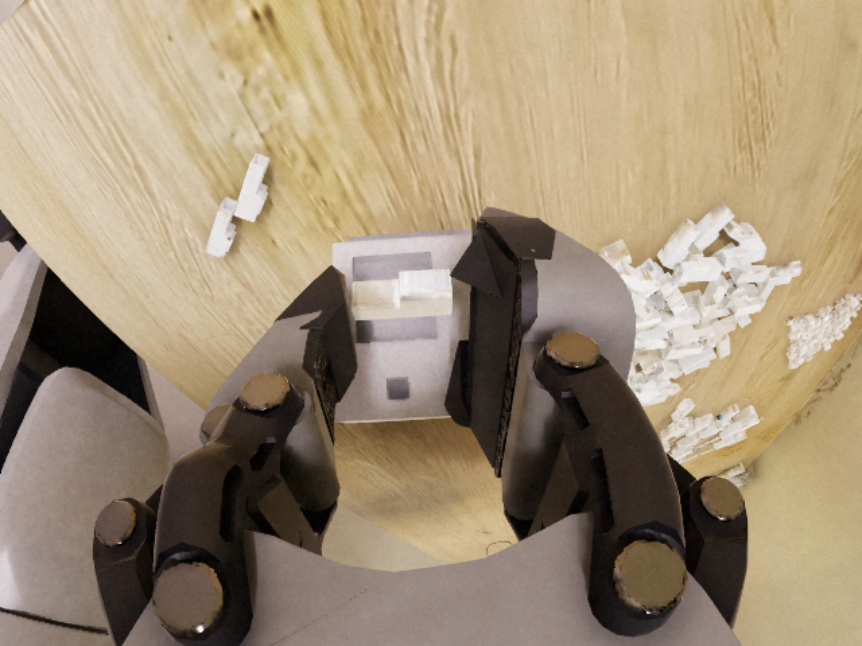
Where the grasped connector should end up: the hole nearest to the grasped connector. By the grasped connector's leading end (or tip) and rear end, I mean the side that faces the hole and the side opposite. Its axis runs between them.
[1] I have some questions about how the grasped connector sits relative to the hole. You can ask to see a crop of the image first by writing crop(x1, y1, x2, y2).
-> crop(310, 190, 510, 390)
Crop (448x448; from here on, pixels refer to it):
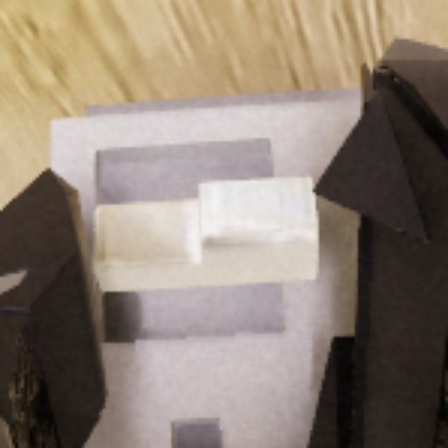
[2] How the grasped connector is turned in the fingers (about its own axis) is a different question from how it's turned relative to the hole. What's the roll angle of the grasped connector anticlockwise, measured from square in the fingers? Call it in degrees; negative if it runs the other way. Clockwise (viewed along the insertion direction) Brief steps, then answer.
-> Across its leading end, its midline runs from (102, 262) to (313, 250)
Square in the fingers, that would run from (102, 262) to (313, 249)
So it's rolled about 0°
=> 0
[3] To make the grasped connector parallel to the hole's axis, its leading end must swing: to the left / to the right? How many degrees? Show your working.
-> Leading end at (207, 256)
10 mm back along its center line: (201, 207)
If it were straight, that would be at (202, 230)
The difference has a component of 1.7 px to the left
At about 8.94 px/mm, that's 1.7 / 8.94 = 0.2 mm
Its rear end leans asin(0.2 / 10) = 1° that way, so its leading end points to the right
=> 1° left
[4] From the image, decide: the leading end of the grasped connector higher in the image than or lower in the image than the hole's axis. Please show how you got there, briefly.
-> Leading end at (207, 256), hole at (189, 304)
Gap along the axis ≈ 21.4 mm
Pushed straight in, it lands at (215, 298)
Its miss has a component of 5.4 px toward the top of the picture
Scale that way ≈ 6.82 px/mm
Offset = 5.4 / 6.82 = 0.8 mm
=> higher
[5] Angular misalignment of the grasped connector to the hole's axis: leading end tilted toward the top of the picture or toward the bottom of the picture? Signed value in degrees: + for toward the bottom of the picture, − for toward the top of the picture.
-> 17
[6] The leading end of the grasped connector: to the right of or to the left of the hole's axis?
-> right
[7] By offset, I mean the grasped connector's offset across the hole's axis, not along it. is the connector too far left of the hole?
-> no
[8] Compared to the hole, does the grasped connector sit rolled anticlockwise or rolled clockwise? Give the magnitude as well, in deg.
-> 0°
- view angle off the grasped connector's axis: 34°
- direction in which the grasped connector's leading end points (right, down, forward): [0.01, 0.51, 0.86]
